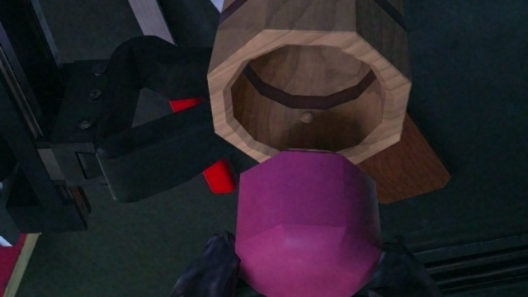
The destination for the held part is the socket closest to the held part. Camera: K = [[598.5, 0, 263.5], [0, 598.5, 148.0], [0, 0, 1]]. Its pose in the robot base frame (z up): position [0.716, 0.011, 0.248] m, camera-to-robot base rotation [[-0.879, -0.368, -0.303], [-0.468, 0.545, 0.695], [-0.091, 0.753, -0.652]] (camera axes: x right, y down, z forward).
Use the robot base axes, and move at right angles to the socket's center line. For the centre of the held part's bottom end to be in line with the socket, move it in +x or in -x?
+x
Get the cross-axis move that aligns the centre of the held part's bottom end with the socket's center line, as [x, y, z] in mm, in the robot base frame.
[3.8, -6.2, 0.0]
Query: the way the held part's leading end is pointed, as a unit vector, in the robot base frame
[0.07, 0.00, -1.00]
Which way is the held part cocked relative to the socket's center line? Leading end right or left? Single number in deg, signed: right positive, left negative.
-3
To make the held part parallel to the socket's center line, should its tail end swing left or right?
left
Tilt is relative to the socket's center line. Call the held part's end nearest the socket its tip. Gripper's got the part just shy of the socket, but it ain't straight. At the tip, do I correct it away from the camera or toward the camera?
Away
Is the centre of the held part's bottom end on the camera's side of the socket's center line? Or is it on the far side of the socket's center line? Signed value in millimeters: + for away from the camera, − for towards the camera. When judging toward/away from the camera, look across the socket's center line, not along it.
7.3
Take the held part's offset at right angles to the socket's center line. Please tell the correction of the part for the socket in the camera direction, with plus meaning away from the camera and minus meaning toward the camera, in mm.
-7.3 mm
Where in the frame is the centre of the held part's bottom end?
[304, 176]
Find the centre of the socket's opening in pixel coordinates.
[307, 108]
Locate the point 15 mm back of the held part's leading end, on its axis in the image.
[305, 237]
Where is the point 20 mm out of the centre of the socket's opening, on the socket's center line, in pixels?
[303, 182]
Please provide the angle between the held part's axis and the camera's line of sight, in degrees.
54
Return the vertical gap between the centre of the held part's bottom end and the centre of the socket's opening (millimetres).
12.7
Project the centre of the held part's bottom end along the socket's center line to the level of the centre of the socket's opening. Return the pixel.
[307, 131]
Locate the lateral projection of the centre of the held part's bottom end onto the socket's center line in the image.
[304, 153]
